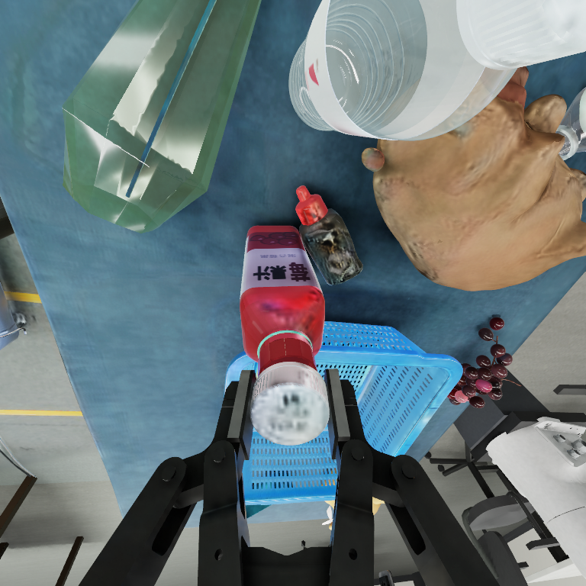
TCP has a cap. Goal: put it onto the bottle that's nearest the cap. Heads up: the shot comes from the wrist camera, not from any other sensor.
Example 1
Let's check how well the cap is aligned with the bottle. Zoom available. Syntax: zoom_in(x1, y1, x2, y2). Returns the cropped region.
zoom_in(220, 330, 330, 440)
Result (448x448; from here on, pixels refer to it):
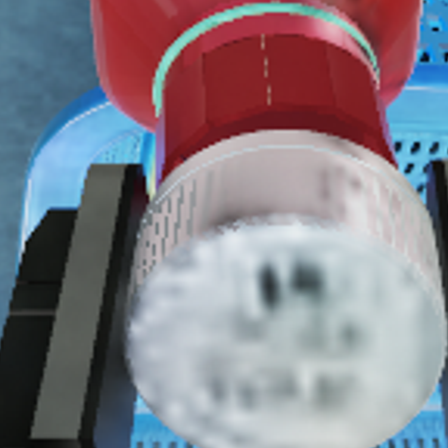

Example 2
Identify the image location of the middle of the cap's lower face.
(286, 256)

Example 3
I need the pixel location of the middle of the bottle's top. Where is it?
(278, 188)

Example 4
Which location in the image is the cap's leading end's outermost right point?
(435, 245)

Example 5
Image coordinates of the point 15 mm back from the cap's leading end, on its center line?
(285, 342)

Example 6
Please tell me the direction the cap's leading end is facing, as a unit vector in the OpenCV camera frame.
[0.00, -0.34, 0.94]

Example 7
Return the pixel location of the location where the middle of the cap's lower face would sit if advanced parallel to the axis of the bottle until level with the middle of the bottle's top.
(279, 198)

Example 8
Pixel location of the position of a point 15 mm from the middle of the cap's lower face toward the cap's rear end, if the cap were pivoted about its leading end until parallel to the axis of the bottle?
(298, 361)

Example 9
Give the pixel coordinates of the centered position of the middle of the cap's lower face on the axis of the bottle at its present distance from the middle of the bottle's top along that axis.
(284, 245)

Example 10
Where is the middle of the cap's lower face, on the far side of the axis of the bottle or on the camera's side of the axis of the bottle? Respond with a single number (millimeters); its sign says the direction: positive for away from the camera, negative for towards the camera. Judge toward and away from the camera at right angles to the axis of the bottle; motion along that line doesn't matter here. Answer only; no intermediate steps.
+2.2

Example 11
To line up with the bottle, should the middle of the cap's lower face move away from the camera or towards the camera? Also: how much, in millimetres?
Towards, 2.2 mm

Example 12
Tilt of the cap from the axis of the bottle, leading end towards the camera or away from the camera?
Away

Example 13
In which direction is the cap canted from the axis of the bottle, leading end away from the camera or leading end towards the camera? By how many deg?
Away, 14°

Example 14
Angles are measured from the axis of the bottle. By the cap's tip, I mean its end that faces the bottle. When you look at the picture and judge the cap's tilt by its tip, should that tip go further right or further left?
The tip should go further left.

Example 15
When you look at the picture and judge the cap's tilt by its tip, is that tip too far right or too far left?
The tip is too far right.
